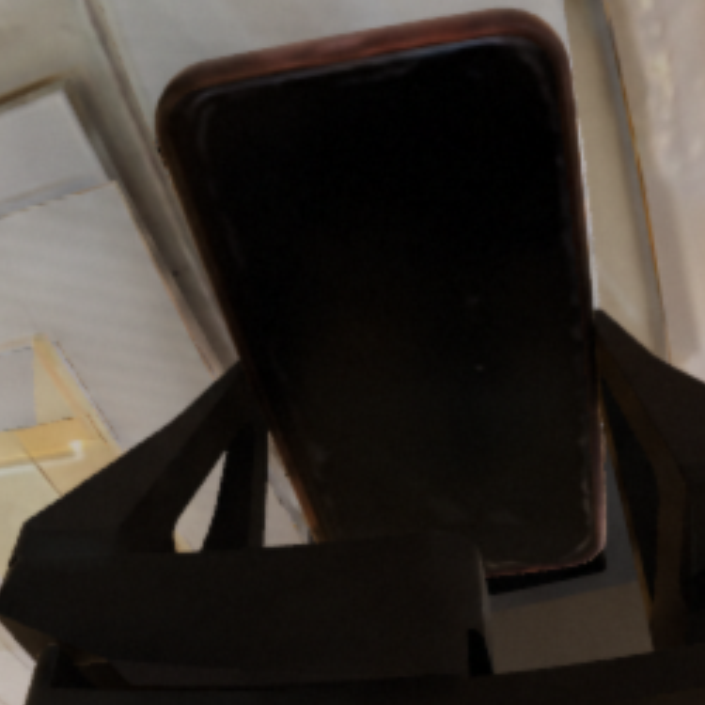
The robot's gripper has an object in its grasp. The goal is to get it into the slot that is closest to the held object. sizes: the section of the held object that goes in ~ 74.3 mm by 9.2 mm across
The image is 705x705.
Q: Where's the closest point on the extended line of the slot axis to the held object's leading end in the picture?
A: (462, 544)
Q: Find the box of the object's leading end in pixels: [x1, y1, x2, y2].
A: [358, 545, 583, 590]
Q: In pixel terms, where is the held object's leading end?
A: (470, 569)
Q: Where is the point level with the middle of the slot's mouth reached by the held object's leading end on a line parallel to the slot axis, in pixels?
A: (484, 605)
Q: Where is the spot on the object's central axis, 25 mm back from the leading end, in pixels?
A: (456, 514)
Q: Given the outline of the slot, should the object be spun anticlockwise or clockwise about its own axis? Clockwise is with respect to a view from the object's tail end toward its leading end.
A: anticlockwise
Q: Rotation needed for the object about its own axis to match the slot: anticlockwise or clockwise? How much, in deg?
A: anticlockwise, 3°
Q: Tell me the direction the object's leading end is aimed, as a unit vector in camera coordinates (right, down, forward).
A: [0.20, 0.82, 0.54]
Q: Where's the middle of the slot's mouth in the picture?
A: (477, 582)
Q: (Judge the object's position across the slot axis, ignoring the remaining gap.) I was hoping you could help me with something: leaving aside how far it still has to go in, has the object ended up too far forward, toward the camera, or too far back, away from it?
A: forward
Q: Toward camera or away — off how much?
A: 9 mm toward the camera.
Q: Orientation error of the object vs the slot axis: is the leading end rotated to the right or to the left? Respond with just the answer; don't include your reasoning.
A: left
